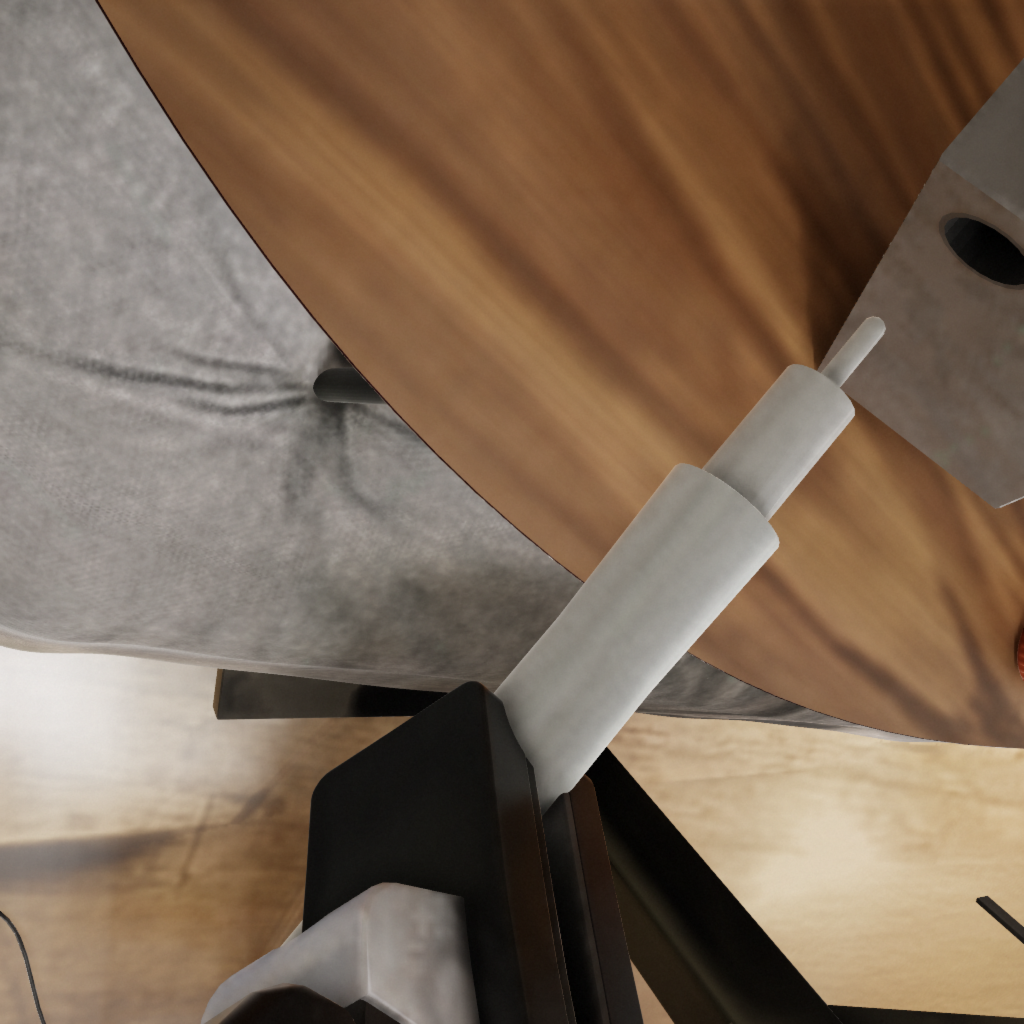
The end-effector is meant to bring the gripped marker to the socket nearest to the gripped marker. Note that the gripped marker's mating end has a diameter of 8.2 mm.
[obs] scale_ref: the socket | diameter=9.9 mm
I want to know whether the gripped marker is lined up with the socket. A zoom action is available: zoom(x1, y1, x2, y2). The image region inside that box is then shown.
zoom(564, 130, 1024, 590)
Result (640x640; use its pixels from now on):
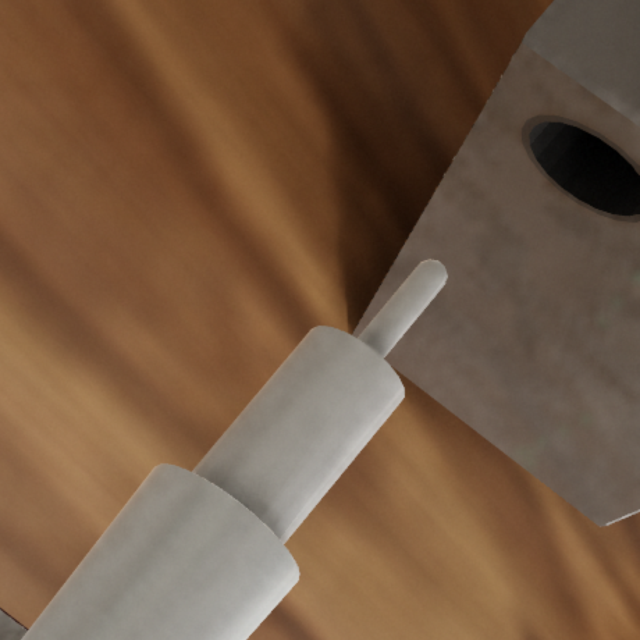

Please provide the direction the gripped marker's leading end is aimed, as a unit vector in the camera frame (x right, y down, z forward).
[0.65, -0.75, 0.13]

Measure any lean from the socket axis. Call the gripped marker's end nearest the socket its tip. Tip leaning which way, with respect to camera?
Away from the camera.

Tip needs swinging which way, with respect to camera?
Toward the camera.

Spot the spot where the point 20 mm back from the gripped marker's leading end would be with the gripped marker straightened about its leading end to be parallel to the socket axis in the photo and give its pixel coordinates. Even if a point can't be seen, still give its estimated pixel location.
(263, 471)

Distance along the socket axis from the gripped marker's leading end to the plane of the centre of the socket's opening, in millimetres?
12.2 mm

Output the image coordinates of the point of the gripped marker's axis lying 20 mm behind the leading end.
(271, 467)

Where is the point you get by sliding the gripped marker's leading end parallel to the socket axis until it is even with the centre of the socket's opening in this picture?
(547, 138)
